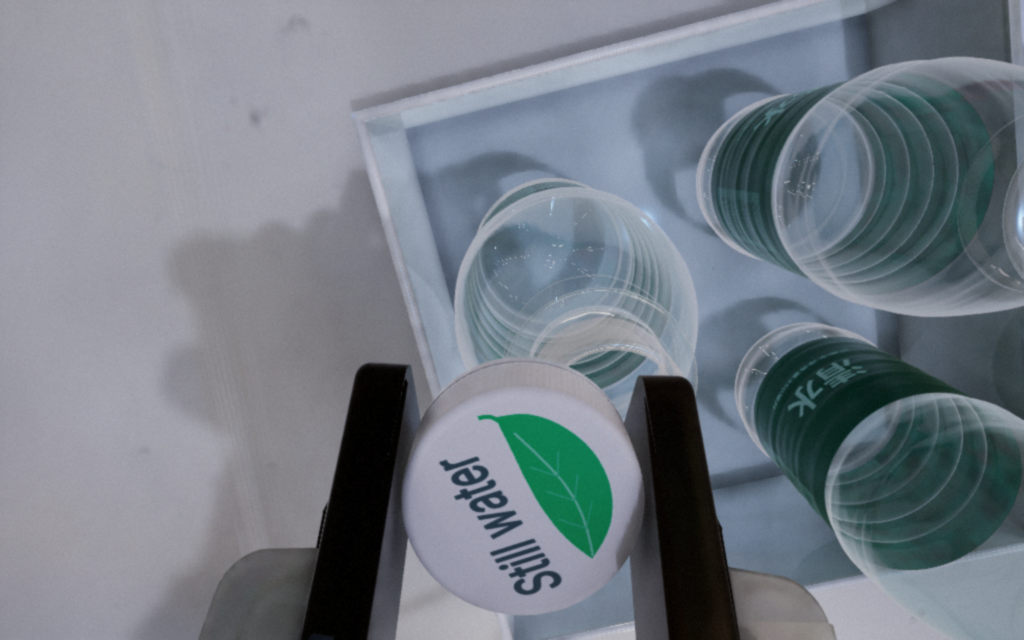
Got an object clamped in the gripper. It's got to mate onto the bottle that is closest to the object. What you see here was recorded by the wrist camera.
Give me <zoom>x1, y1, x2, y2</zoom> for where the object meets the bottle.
<zoom>260, 120, 780, 640</zoom>
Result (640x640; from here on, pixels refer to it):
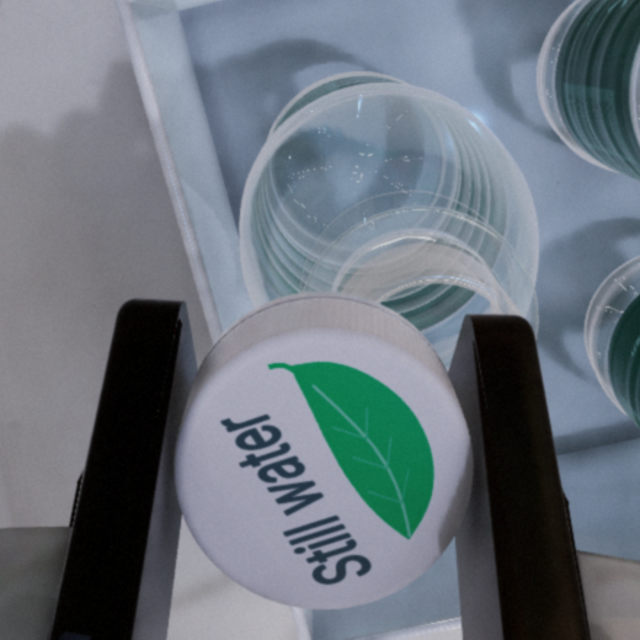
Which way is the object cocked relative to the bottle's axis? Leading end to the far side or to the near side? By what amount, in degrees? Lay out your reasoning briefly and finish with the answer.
If it were straight, the object would be seen about 26° from end-on
It's seen about 21° from end-on
Its tail end leans 26 - 21 = 5° to the near side, so its leading end points to the far side
So: far side, 5°
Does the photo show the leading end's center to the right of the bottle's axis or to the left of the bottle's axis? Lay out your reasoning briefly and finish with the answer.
Leading end at (321, 421), bottle at (434, 366)
Gap along the axis ≈ 4.5 mm
Pushed straight on, it lands at (321, 405)
Its miss has a component of 118.2 px left
Scale that way ≈ 7.86 px/mm
Offset = 118.2 / 7.86 = 15.0 mm
So: left
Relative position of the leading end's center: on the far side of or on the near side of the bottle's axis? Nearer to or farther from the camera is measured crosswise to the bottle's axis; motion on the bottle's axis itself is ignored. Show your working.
Leading end at (321, 421), bottle at (434, 366)
Gap along the axis ≈ 4.5 mm
Pushed straight on, it lands at (321, 405)
Its miss has a component of 17.4 px to the far side
Scale that way ≈ 7.29 px/mm
Offset = 17.4 / 7.29 = 2.4 mm
So: far side
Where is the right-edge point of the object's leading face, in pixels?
(453, 396)
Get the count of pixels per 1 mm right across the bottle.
7.9
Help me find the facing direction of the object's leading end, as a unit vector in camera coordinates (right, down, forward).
[0.00, -0.16, 0.99]
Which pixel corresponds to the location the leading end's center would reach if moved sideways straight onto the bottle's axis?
(439, 381)
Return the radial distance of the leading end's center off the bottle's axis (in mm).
15.2 mm
